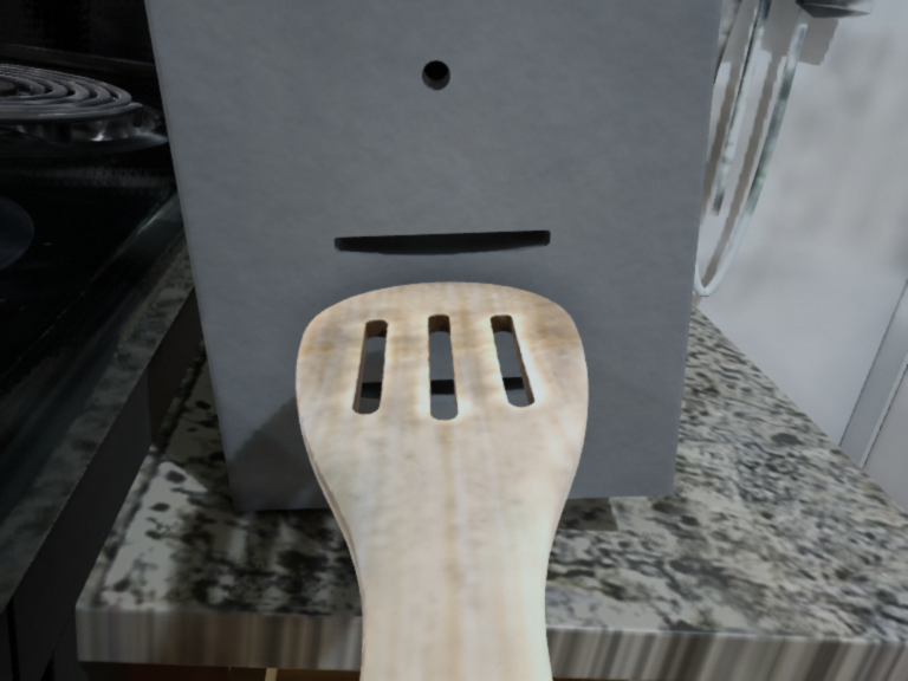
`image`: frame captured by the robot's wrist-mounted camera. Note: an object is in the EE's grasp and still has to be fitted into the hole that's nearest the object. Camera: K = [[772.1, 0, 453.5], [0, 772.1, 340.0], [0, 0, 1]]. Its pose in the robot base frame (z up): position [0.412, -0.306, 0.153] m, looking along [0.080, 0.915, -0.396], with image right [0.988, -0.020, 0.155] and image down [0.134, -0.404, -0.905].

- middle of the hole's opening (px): (442, 246)
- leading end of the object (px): (437, 288)
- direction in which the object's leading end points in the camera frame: [-0.03, -0.38, 0.92]
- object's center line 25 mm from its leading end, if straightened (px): (437, 326)
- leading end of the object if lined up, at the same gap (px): (442, 263)
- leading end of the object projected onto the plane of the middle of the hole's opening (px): (437, 269)

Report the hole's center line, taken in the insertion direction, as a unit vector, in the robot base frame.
[0.00, 1.00, 0.00]

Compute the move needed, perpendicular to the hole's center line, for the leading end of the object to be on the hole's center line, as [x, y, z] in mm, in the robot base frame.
[0.4, 0.0, 6.7]

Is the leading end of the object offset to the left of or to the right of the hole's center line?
left

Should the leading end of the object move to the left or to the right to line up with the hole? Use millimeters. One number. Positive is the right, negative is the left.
+1.4

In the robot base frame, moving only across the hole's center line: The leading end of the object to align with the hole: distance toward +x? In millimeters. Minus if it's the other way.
+0.4

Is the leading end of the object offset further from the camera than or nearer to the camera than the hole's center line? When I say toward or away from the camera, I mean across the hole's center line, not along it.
further

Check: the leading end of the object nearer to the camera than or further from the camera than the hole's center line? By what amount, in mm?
6.6 mm further

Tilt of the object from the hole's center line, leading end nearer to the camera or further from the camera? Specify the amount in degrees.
1 degree further

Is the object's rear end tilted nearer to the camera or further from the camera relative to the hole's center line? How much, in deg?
1 degree nearer
